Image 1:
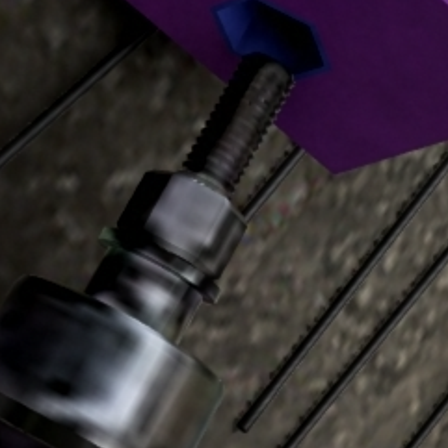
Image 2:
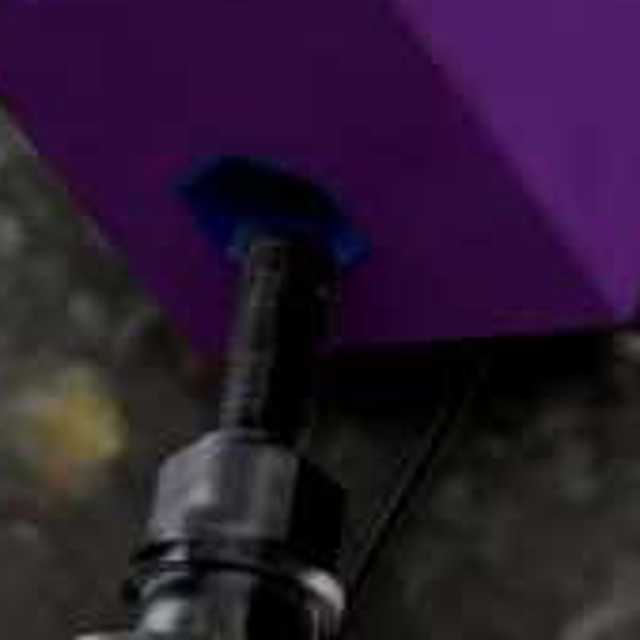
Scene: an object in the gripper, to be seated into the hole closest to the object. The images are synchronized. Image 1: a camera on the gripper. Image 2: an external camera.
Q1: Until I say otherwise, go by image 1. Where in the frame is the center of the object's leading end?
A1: [271, 64]
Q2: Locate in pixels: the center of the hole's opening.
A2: [270, 38]
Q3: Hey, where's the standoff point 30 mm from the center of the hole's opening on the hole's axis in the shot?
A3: [165, 229]
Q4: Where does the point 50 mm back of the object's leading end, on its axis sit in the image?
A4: [76, 414]
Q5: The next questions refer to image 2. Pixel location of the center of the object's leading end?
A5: [292, 249]
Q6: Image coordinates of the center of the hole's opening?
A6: [271, 221]
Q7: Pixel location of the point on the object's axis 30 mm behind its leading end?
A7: [231, 603]
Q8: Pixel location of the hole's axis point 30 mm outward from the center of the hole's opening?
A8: [128, 525]
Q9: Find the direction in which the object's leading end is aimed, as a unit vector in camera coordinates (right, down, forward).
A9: [0.14, -0.86, 0.50]
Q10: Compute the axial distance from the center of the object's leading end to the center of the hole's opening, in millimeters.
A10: 2 mm
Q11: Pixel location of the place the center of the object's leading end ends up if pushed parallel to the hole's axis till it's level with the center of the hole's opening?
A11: [302, 228]
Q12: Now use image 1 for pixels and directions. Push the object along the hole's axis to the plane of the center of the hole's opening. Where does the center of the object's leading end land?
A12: [278, 52]
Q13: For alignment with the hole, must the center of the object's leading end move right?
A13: no
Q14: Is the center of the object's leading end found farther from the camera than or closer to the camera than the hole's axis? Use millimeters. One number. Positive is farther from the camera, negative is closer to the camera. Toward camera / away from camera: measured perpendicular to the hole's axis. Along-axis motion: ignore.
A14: +2
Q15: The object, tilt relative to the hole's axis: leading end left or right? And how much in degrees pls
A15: 0°
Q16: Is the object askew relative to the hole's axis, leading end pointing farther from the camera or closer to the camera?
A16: closer
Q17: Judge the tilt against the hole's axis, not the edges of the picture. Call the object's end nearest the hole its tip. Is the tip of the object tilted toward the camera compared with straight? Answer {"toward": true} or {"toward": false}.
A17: {"toward": true}
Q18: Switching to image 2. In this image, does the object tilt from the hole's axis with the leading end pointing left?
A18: yes
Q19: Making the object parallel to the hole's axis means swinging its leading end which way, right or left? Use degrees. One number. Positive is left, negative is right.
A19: -13
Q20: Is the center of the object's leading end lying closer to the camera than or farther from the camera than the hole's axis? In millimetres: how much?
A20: closer, 1 mm
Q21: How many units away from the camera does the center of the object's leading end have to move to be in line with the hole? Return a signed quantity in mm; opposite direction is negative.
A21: +1
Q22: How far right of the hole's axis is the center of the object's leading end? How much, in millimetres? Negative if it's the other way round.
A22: +2
